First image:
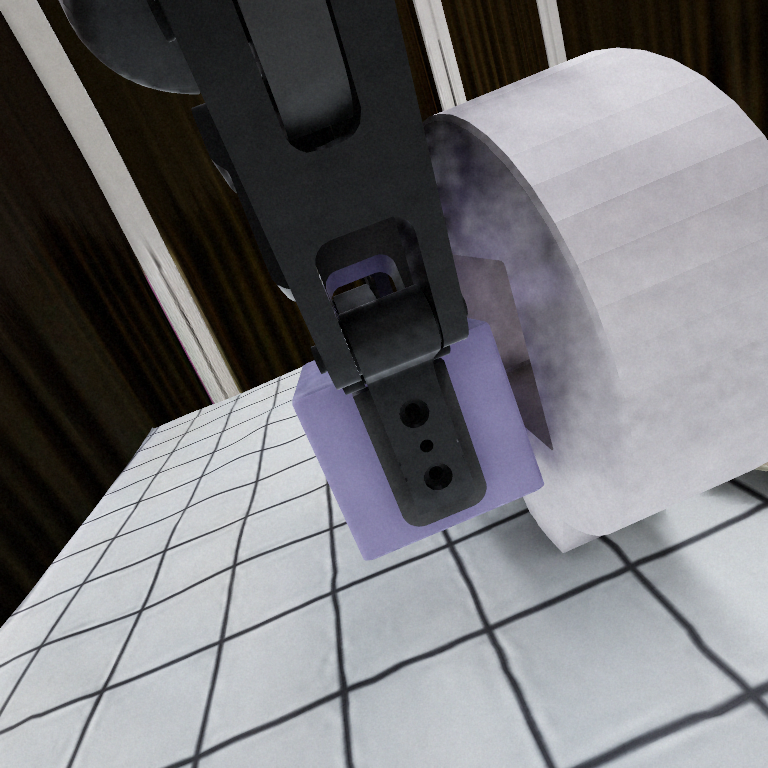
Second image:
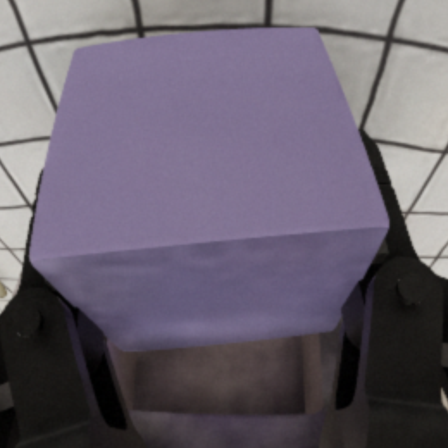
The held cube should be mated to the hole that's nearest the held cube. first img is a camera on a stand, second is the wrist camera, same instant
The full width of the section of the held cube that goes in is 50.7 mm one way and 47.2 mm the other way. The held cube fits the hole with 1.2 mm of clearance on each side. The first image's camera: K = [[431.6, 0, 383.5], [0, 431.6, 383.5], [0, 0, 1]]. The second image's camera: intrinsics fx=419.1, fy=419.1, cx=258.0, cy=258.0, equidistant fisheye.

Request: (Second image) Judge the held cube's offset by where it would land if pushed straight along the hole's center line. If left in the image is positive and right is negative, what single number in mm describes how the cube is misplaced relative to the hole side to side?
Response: -3.9 mm

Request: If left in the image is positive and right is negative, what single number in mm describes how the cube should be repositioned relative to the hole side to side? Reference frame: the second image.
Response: +3.9 mm

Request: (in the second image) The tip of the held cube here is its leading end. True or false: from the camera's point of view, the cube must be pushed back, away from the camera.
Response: False

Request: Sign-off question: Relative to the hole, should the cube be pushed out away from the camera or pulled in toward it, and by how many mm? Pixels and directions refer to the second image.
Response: In toward the camera, 13.7 mm

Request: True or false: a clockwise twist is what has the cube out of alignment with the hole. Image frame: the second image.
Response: False

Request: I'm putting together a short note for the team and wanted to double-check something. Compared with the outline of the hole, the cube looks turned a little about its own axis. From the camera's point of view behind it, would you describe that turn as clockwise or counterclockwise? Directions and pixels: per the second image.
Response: Counterclockwise

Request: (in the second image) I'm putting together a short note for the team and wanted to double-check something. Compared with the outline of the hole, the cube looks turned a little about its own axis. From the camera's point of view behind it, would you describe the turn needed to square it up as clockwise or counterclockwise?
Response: Clockwise
